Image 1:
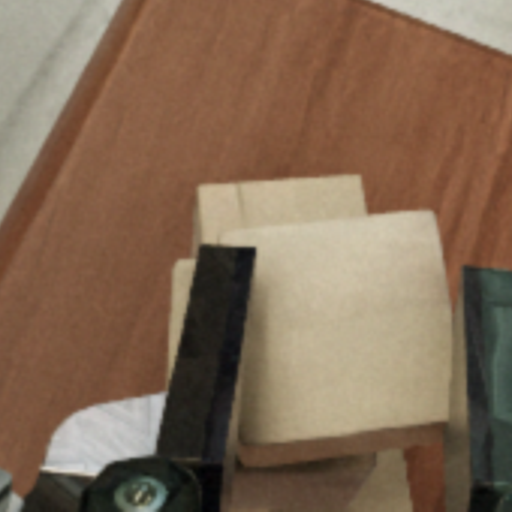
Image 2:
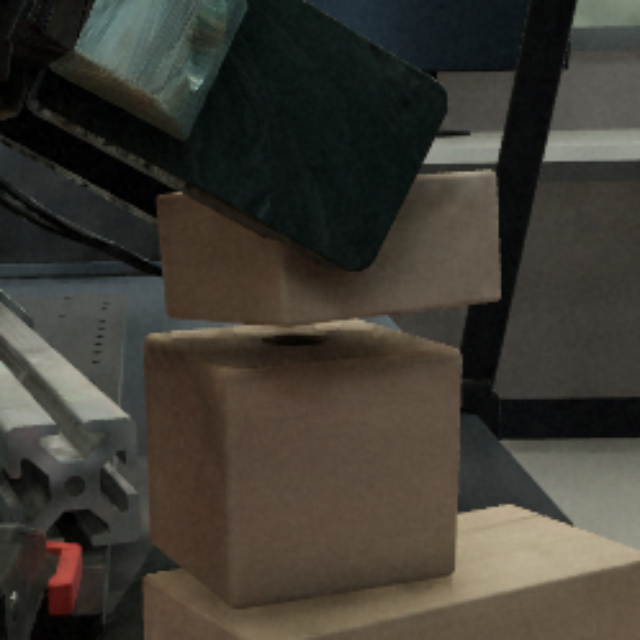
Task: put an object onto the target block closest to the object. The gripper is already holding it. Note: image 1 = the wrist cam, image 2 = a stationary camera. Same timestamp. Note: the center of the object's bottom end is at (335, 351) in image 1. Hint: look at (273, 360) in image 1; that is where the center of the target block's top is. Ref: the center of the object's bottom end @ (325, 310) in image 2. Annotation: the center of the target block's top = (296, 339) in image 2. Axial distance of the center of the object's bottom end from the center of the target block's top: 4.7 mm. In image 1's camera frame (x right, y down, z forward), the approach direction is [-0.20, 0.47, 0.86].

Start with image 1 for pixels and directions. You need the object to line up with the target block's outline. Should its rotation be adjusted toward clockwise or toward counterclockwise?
It should be adjusted toward clockwise.
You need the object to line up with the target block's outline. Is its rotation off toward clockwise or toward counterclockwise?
It's off toward counterclockwise.
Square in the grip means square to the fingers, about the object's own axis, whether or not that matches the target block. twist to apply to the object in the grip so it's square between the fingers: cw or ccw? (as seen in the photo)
cw
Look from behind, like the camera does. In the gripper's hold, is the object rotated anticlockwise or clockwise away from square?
It's rotated anticlockwise by 12 degrees.
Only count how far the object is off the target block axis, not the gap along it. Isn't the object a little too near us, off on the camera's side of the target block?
No
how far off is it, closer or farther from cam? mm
farther, 3.0 mm
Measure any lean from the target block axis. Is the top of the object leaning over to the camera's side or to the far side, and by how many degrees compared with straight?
To the camera's side, 3 degrees.
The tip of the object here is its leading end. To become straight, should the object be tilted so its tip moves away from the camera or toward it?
It should be tilted so its tip moves toward the camera.
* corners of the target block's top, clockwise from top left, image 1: (172, 255), (374, 261), (379, 470), (162, 471)
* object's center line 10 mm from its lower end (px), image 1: (338, 330)
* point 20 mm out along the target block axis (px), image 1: (289, 315)
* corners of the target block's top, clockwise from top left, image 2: (139, 331), (352, 314), (467, 347), (227, 370)
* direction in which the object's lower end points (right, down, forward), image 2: [0.07, 0.97, 0.23]
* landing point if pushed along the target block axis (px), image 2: (325, 349)
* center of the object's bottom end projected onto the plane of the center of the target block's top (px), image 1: (330, 361)
